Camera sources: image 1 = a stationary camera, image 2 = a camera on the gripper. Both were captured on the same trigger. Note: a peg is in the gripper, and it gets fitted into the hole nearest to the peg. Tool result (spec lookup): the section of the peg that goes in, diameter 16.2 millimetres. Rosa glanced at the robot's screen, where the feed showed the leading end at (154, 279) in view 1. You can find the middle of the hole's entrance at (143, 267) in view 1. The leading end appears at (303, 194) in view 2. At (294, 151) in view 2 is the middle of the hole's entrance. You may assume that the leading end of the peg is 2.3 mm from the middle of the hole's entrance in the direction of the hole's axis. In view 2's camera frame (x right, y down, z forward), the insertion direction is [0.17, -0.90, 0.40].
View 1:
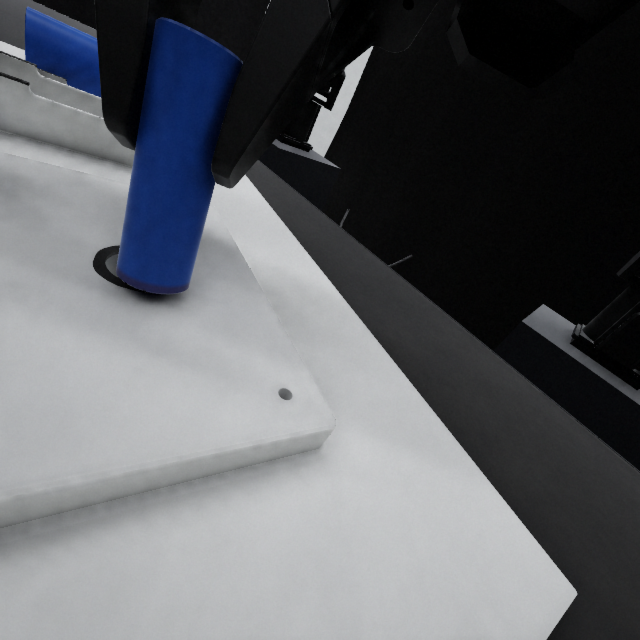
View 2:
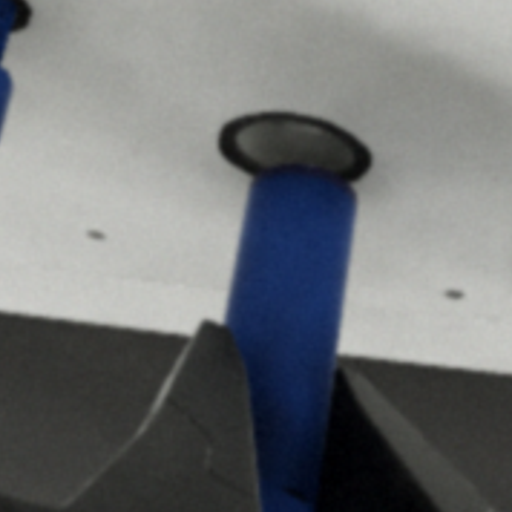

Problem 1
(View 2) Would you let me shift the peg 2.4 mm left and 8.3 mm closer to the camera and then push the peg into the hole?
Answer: Not yet. Tilt the peg's rear end 9° farther from the camera, pivoting on its leading end. Then make that move, and slide it straight in.
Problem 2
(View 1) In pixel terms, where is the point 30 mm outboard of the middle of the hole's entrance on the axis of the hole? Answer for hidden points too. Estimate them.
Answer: (165, 152)
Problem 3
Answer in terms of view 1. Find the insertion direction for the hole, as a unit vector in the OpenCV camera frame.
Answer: [-0.42, 0.76, 0.50]
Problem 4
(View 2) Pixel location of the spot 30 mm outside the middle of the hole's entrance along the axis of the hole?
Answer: (258, 348)
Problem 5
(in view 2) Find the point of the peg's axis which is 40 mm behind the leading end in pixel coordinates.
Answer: (262, 439)
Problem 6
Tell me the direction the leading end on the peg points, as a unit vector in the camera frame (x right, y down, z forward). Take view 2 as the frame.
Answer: [0.16, -0.82, 0.55]
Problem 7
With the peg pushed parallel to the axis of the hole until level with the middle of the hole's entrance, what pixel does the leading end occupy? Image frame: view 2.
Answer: (305, 180)
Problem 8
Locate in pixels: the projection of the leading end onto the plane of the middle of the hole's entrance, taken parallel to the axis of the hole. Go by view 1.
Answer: (152, 287)
